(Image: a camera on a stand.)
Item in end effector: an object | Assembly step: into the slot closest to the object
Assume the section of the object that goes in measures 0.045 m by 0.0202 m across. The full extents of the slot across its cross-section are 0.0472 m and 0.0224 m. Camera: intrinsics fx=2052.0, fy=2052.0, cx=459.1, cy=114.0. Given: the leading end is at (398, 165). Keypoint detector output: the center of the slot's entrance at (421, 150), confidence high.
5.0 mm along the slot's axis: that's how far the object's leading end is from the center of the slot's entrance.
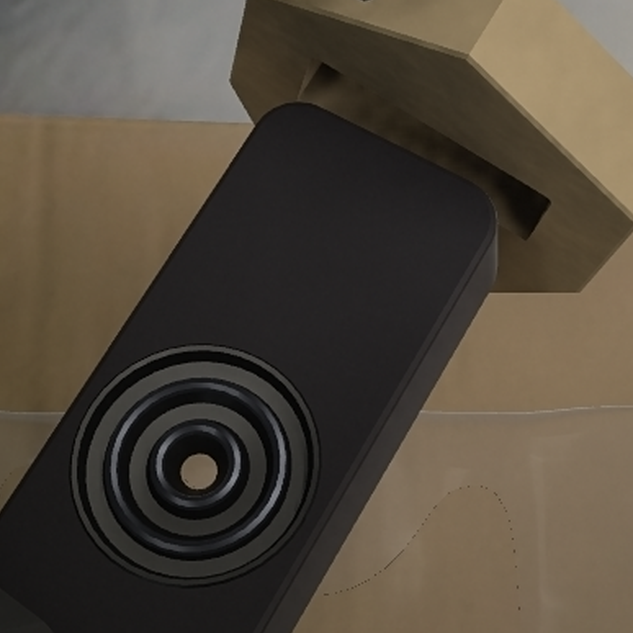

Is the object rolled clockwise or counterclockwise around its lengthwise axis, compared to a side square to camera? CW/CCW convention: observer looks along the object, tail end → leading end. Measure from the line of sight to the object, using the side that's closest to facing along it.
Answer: counterclockwise
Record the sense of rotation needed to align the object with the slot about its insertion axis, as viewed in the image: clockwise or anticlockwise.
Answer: clockwise
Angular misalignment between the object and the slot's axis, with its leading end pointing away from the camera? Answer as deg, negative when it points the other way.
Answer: +1.3
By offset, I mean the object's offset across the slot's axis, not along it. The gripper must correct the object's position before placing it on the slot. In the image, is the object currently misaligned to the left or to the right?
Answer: To the left
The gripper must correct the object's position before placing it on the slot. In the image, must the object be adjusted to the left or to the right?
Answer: To the right
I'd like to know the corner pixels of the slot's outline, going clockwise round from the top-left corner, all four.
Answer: (310, 54), (554, 201), (526, 241), (295, 102)
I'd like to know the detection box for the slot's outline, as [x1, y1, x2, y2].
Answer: [295, 54, 554, 241]
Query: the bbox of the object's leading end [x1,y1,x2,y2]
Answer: [299, 89, 497, 238]
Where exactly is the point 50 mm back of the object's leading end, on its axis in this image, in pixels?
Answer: (243, 413)
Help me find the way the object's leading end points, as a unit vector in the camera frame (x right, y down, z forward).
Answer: [0.48, -0.78, 0.41]
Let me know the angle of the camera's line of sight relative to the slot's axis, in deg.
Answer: 68.5°
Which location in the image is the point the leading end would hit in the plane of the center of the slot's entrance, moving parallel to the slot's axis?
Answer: (413, 141)
